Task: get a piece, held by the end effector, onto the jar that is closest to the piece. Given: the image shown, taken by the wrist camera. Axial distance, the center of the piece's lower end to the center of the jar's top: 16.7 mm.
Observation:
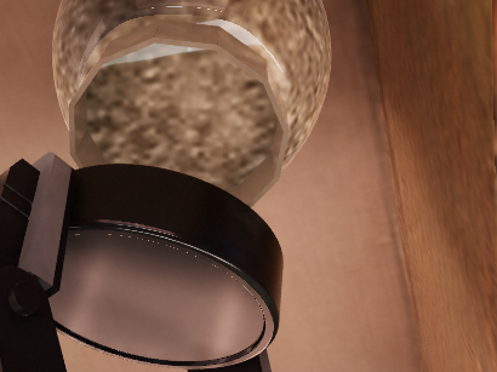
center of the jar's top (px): (176, 143)
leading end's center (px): (155, 249)
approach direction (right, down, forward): [0.08, -0.50, 0.86]
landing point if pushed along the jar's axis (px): (163, 208)
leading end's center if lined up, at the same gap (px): (168, 180)

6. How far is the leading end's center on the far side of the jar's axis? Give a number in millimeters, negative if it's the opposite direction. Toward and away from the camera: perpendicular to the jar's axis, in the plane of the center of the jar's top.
22

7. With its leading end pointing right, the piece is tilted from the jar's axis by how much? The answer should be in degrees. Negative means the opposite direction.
3.0

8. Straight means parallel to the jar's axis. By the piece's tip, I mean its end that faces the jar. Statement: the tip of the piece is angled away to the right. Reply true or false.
true

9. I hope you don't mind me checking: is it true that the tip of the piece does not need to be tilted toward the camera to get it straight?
Yes

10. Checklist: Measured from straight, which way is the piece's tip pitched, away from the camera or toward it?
The tip is pitched 15.0° toward the camera.
